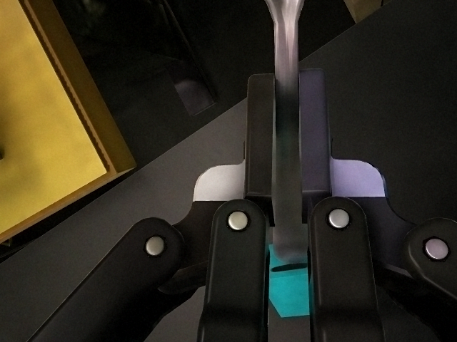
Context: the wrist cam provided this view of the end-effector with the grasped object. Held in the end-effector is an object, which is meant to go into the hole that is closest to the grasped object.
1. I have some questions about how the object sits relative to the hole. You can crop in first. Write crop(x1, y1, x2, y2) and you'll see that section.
crop(210, 170, 350, 310)
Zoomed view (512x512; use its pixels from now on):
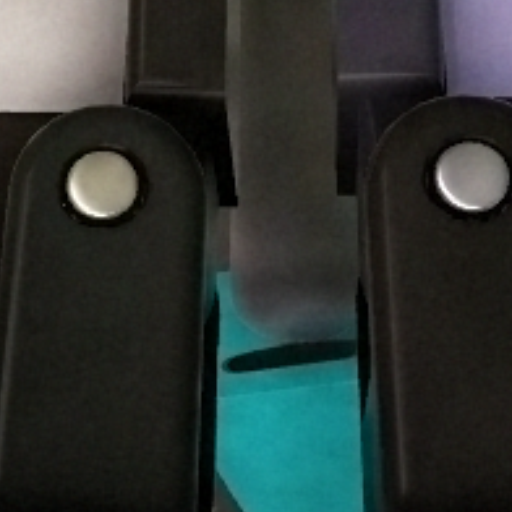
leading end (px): (298, 337)
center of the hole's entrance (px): (291, 354)
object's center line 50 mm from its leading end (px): (284, 69)
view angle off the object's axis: 31 degrees
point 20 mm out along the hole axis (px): (239, 257)
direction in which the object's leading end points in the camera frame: [0.13, 0.67, 0.73]
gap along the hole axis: 3 mm
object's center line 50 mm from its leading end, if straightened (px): (153, 58)
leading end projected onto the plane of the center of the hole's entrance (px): (306, 352)
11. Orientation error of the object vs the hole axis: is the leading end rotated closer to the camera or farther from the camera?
farther
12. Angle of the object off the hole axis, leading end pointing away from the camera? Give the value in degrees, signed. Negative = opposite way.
10
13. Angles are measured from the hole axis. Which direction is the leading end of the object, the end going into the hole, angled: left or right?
left
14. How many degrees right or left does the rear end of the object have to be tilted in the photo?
12° left.
